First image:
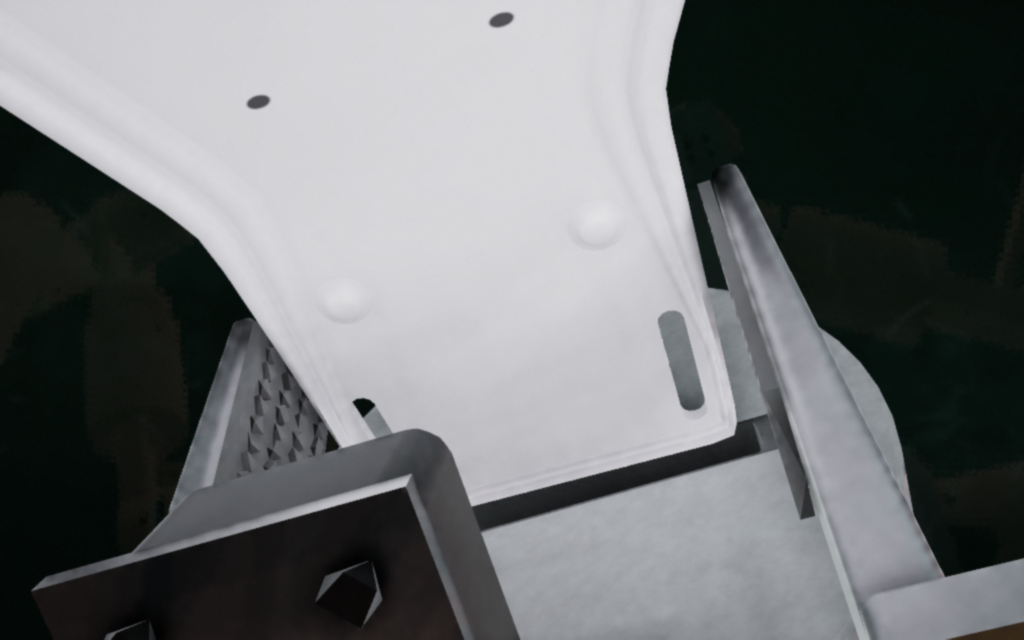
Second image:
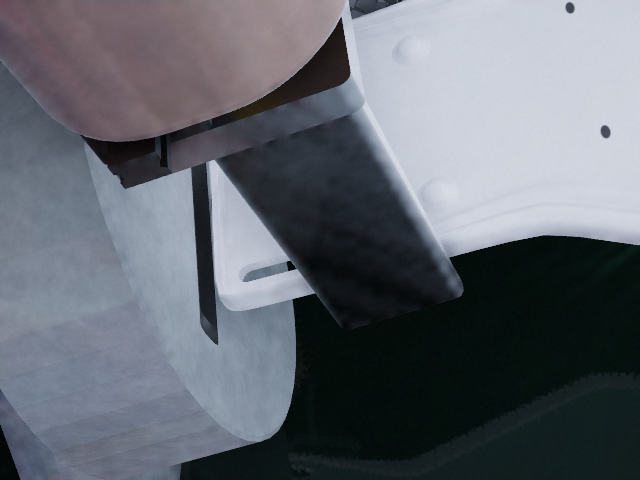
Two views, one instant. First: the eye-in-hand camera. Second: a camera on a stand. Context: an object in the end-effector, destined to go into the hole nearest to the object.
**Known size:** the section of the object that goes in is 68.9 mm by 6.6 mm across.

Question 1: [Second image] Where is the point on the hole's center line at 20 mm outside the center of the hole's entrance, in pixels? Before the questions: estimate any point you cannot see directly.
[282, 162]
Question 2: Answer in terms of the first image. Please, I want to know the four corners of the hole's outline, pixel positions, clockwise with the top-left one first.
[394, 523], [754, 419], [765, 450], [393, 555]
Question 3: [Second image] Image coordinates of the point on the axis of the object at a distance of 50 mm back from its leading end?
[424, 121]
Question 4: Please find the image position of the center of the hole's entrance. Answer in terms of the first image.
[571, 488]
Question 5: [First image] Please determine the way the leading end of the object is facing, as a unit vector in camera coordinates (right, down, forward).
[0.32, 0.74, 0.59]
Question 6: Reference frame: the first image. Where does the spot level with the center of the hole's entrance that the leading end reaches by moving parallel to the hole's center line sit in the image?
[565, 481]
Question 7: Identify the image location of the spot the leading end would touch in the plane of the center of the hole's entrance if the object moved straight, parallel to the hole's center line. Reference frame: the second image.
[204, 190]
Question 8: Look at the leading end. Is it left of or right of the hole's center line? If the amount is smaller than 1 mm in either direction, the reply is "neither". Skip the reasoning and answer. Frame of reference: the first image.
neither
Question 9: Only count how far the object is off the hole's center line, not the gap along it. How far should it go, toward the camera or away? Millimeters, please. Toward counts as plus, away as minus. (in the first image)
+2.3 mm
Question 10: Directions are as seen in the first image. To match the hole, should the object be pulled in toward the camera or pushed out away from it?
Pulled in
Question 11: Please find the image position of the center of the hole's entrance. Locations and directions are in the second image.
[200, 189]
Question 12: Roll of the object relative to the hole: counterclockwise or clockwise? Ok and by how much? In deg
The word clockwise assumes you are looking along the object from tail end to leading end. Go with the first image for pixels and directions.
Clockwise, 1°
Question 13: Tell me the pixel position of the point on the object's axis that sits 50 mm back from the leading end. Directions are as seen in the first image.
[467, 261]
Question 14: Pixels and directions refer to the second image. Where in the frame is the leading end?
[214, 187]
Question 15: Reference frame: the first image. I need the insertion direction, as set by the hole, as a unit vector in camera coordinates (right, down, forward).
[0.33, 0.74, 0.59]
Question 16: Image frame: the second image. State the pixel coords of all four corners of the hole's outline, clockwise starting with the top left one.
[185, 62], [199, 83], [216, 330], [200, 312]
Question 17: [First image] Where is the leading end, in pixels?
[561, 472]
